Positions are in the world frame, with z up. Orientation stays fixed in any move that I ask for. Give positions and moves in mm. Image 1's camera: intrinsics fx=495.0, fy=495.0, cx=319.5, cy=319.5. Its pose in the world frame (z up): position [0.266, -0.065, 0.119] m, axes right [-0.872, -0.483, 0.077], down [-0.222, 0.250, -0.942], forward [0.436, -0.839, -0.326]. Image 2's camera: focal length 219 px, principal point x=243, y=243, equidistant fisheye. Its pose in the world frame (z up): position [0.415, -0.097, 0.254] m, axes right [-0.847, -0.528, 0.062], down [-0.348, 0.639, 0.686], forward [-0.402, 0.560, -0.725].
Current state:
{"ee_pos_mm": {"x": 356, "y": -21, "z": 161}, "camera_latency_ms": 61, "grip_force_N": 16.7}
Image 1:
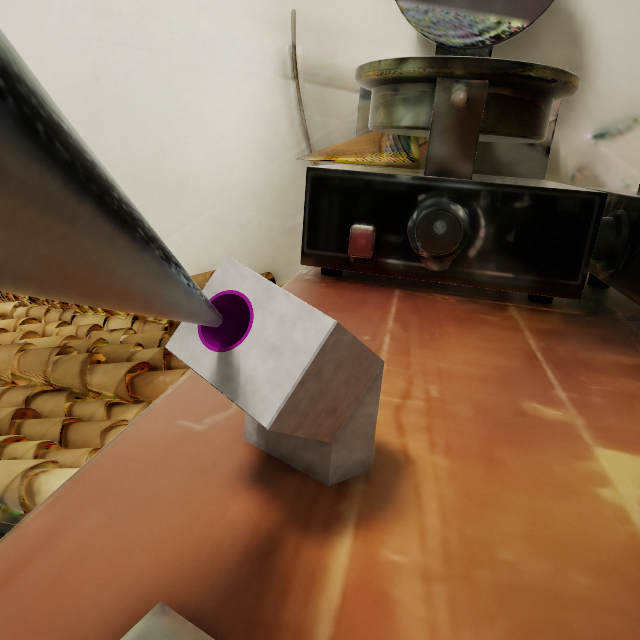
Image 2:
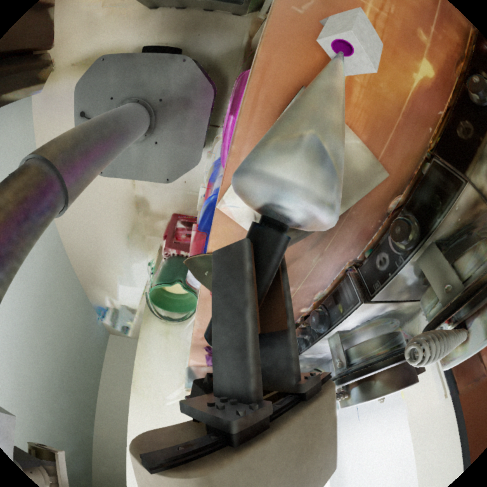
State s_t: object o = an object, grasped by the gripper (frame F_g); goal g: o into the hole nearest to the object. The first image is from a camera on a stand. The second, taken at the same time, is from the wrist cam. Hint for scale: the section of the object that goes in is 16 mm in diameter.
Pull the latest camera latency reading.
61 ms
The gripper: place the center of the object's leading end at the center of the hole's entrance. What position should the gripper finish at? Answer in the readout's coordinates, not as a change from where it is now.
{"x": 357, "y": -25, "z": 160}
